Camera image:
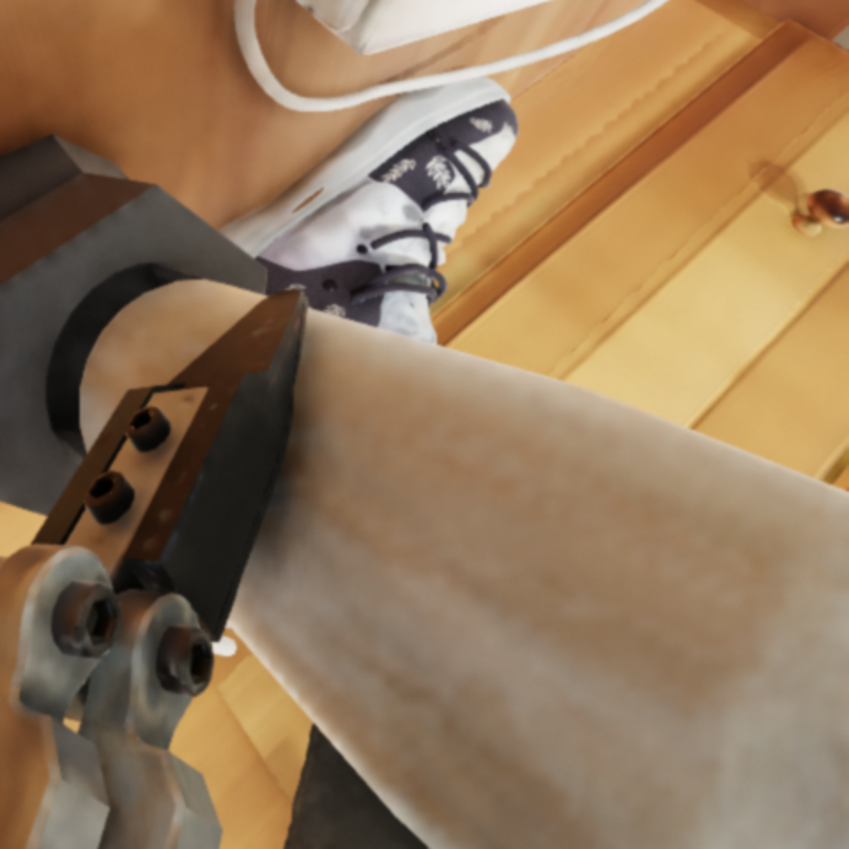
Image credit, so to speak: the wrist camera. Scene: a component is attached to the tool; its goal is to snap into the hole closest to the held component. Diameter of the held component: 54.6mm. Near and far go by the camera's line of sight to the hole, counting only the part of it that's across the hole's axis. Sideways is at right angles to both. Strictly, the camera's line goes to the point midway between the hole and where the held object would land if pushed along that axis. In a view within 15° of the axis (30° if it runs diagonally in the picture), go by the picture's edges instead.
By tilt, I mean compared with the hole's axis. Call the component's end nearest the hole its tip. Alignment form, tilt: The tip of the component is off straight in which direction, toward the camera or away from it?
The tip is off straight by 10° away from the camera.
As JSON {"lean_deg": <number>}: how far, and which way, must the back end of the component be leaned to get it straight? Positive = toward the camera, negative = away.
{"lean_deg": -10}
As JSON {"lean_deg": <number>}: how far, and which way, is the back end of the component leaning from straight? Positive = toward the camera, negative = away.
{"lean_deg": 10}
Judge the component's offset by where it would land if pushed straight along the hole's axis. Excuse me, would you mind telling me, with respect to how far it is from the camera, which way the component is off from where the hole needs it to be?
Too far from the camera
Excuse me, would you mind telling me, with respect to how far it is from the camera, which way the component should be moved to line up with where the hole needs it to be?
Nearer the camera
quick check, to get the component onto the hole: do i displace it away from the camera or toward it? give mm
toward the camera, 0.9 mm
